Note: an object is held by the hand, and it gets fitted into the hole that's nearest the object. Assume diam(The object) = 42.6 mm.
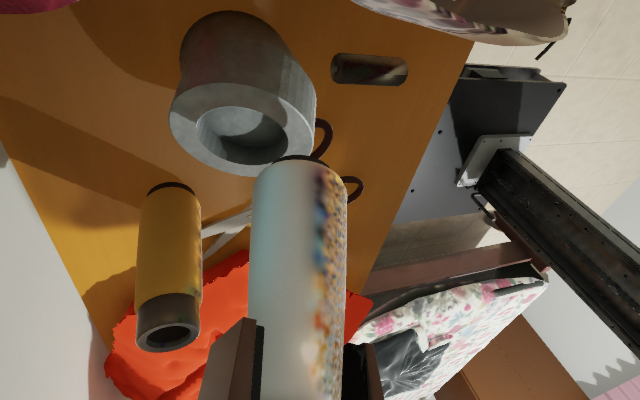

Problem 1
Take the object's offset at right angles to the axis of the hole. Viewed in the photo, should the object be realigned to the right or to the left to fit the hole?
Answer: Left
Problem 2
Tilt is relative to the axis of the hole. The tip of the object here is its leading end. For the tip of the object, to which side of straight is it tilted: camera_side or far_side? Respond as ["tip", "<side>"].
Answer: ["tip", "far_side"]
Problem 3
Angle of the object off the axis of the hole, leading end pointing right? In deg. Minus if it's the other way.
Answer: -1
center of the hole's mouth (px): (242,139)
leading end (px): (300,177)
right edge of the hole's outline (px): (288,146)
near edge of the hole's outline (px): (243,107)
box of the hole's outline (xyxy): [195, 106, 288, 165]
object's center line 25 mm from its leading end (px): (298,222)
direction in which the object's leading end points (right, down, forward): [0.00, -0.81, 0.59]
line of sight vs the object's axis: 50°
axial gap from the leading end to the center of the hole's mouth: 21.3 mm
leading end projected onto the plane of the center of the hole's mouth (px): (303,141)
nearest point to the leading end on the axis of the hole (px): (236,174)
